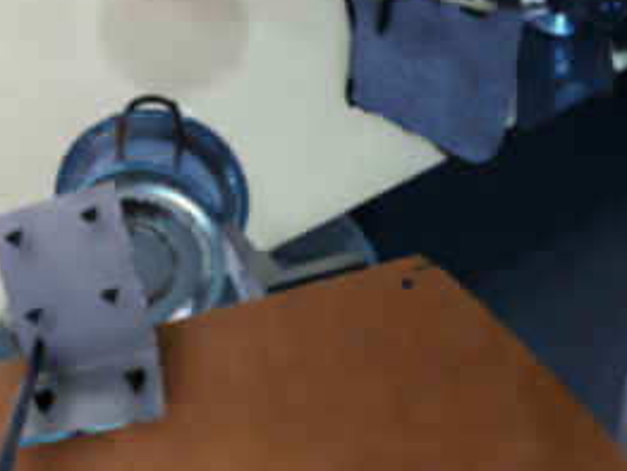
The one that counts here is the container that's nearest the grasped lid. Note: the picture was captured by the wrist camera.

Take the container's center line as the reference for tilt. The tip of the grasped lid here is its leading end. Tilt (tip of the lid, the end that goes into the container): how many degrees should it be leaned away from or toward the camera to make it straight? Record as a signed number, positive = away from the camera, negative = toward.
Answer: -3.6°
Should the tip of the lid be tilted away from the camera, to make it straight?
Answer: No
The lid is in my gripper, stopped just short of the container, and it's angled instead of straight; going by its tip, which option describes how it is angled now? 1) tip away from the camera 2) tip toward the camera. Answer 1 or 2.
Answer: 1
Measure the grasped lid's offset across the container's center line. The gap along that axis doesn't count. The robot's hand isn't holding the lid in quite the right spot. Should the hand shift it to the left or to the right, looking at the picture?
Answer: It should shift it to the right.
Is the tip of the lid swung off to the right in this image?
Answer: No.
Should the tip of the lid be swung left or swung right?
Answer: It should be swung right.
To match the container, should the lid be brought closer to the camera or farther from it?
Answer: Closer
